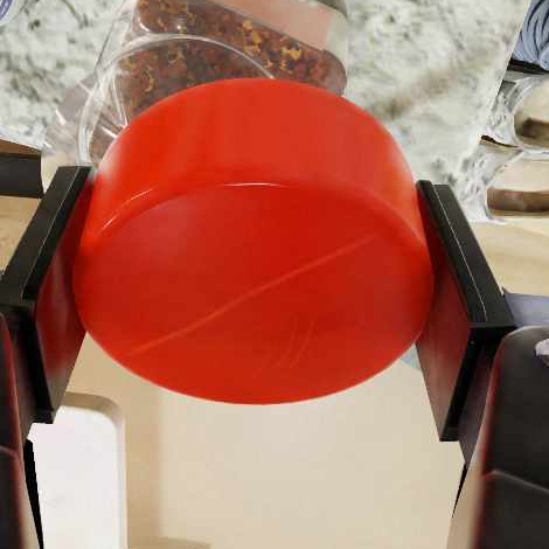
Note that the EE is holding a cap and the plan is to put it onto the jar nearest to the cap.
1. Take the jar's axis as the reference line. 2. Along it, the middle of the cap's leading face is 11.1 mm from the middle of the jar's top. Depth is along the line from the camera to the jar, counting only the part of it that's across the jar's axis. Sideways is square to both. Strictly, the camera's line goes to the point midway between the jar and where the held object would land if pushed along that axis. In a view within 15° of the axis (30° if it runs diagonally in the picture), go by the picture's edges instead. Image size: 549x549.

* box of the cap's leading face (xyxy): [96, 76, 414, 312]
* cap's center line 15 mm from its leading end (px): (253, 277)
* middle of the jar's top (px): (162, 185)
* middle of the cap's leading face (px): (254, 212)

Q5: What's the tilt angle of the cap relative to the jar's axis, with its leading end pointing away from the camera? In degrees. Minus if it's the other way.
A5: -16

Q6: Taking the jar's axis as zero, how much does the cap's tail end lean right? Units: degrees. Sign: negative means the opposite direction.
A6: 15

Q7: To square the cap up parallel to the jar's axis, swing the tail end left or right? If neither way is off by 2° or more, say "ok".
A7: left
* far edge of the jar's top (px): (114, 283)
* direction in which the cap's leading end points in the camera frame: [0.02, -0.66, 0.76]

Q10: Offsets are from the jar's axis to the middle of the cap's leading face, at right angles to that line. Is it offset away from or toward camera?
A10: Toward

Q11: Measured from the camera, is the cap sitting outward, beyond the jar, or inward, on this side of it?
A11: Inward
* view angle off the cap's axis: 44°
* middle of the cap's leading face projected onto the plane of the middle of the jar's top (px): (261, 190)
